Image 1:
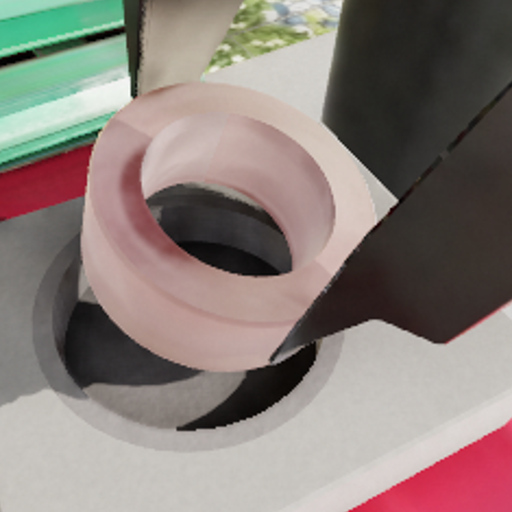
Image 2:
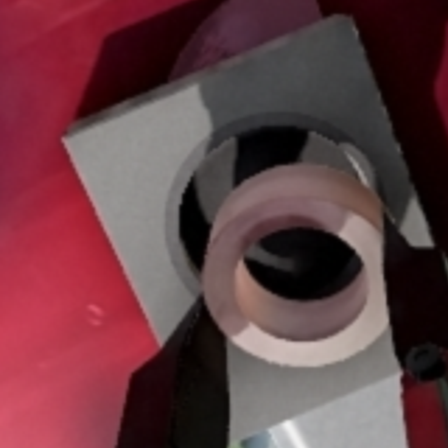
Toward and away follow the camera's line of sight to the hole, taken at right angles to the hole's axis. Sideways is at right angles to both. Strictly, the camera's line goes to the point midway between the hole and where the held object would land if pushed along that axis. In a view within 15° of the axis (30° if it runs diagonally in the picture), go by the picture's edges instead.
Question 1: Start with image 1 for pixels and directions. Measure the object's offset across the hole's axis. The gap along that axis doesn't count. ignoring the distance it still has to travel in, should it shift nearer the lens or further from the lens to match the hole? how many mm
nearer the lens, 5 mm
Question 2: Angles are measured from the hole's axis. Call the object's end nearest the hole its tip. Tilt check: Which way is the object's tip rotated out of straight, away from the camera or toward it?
The tip is rotated 8° away from the camera.
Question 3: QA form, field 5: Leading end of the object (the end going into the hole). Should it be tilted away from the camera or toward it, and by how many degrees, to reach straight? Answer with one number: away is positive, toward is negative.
-8°
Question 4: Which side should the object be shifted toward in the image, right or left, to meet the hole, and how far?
Left, 4 mm
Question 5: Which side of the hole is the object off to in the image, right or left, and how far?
Right, 4 mm
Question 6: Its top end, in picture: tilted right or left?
right
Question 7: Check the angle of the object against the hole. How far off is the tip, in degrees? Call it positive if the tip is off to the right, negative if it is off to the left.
-14°
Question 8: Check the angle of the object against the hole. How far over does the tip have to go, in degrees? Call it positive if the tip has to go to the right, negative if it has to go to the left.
+14°
